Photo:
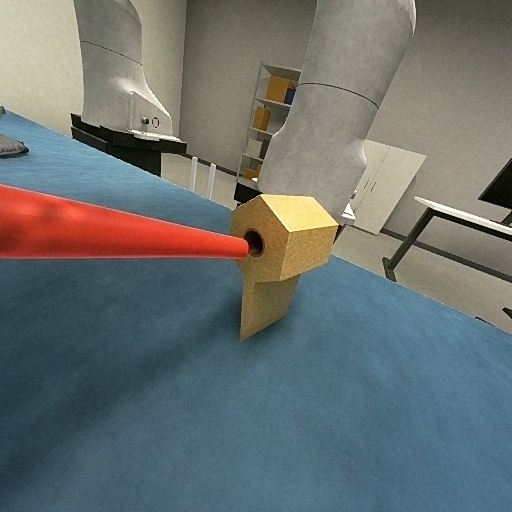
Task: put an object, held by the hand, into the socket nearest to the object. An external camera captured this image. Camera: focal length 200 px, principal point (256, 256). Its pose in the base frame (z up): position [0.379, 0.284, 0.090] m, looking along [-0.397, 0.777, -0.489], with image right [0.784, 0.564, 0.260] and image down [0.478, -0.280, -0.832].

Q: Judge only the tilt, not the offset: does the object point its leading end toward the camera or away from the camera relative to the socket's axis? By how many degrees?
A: away, 10 degrees
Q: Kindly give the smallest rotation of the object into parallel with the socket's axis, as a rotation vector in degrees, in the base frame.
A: [15, -3, -1]
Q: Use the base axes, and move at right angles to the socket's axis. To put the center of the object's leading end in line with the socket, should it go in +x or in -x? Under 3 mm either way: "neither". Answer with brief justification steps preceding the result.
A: Move down in the image ≈ -1.5 mm, along [0.58, -0.13, -0.80]
Move away from the camera ≈ -1.0 mm, along [-0.78, 0.18, -0.60]
x: -1.5 × 0.58 + -1.0 × -0.78 = -0.1 mm
Answer: neither
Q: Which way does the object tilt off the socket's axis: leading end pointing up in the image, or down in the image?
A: down
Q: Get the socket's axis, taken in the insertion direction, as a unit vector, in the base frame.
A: [0.22, 0.98, 0.00]
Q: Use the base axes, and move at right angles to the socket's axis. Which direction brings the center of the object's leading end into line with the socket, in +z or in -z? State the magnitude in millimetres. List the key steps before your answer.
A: Move down in the image ≈ -1.5 mm, along [0.58, -0.13, -0.80]
Move away from the camera ≈ -1.0 mm, along [-0.78, 0.18, -0.60]
z: -1.5 × -0.8 + -1.0 × -0.6 = 1.8 mm
Answer: +z, 1.8 mm
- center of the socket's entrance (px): (253, 242)
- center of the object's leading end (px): (241, 248)
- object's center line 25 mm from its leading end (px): (185, 241)
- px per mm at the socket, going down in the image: 2.4
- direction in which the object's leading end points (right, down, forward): [0.62, 0.06, 0.78]
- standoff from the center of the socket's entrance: 6.1 mm
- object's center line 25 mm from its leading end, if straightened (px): (179, 260)
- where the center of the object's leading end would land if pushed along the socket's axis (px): (252, 246)
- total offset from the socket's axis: 1.8 mm
